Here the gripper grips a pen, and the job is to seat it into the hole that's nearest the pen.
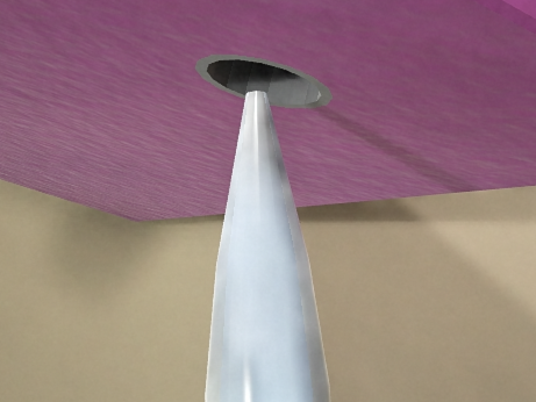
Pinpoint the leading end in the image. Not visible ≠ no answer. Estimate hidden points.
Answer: [256, 94]

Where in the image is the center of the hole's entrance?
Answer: [263, 83]

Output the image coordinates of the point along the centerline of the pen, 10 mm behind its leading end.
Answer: [261, 221]

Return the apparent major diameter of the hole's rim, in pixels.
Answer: 116 px

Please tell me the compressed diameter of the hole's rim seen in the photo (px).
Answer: 36 px

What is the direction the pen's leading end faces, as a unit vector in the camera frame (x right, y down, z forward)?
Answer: [-0.06, -0.95, 0.30]

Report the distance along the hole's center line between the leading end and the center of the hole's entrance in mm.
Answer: 2 mm

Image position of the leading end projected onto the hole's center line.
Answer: [258, 102]

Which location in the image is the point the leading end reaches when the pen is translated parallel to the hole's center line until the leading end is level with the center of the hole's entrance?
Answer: [261, 74]

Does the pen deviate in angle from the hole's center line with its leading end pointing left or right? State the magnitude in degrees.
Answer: Left, 16 deg

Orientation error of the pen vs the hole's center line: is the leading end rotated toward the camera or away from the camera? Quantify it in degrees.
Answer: 0 deg
